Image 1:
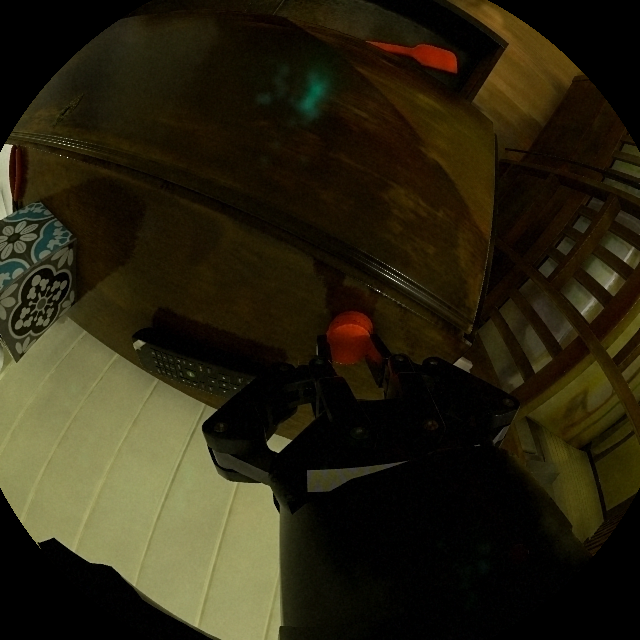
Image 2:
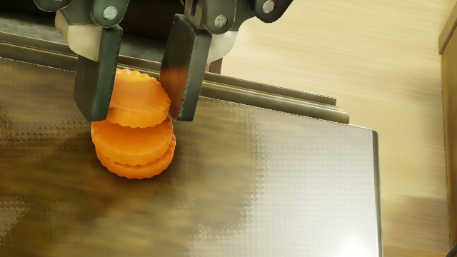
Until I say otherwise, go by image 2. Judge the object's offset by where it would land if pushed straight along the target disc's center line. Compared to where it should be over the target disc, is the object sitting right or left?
left

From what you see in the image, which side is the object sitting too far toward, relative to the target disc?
The left

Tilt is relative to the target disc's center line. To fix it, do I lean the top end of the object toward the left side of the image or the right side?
Left side

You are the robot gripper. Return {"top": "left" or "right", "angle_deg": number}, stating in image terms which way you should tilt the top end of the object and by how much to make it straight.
{"top": "left", "angle_deg": 5}

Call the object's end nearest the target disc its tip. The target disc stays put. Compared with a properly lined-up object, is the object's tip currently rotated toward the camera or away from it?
The tip is rotated 15° toward the camera.

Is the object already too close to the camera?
No
